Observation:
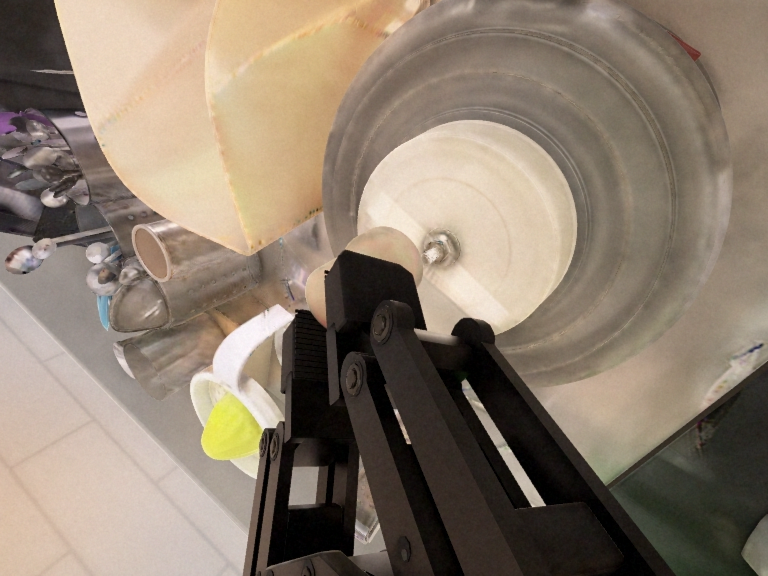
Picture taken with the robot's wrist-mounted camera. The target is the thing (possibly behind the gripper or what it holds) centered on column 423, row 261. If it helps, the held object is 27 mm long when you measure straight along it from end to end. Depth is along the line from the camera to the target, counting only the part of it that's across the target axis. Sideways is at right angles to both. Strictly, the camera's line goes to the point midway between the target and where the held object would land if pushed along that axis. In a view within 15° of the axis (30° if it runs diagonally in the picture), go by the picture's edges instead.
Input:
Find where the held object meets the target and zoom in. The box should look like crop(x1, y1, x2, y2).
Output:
crop(360, 160, 520, 320)
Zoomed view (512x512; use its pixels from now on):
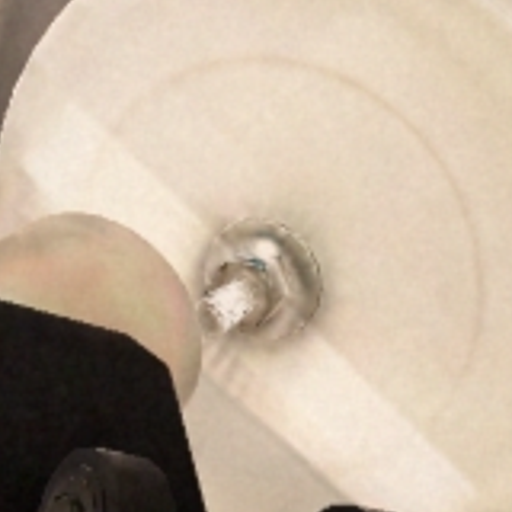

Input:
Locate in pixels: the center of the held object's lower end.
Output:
[92, 329]

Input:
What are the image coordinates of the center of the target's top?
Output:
[203, 323]

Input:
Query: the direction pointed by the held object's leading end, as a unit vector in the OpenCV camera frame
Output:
[0.50, -0.41, 0.76]

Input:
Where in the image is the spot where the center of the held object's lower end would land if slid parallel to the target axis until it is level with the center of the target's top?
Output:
[232, 238]

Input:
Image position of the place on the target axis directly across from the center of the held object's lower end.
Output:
[66, 426]

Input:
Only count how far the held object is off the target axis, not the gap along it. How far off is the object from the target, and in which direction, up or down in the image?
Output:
6 mm up

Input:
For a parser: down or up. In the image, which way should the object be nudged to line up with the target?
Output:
down

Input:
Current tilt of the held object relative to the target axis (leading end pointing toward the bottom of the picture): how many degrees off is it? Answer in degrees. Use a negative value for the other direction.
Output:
-2

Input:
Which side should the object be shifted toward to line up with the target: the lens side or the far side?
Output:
the far side

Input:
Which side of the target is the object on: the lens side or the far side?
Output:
the lens side
